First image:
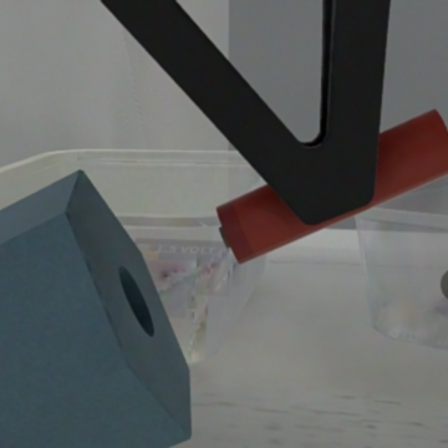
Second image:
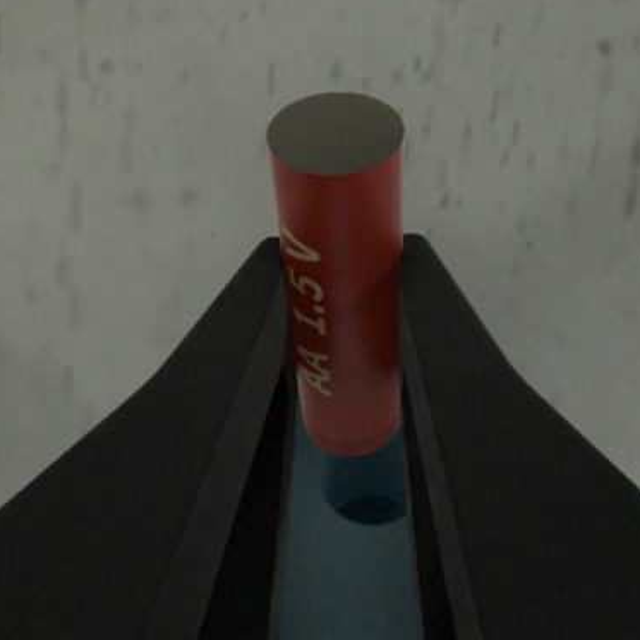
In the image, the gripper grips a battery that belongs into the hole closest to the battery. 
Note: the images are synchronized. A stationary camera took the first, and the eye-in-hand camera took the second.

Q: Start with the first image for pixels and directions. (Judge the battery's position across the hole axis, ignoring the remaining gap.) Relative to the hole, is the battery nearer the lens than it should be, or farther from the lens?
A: Farther
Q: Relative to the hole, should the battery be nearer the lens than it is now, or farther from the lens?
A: Nearer
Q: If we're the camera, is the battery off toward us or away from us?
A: away from us
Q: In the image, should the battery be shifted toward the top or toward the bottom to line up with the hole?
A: Toward the bottom
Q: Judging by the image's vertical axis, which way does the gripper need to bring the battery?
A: Down
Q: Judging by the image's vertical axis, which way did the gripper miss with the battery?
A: Up
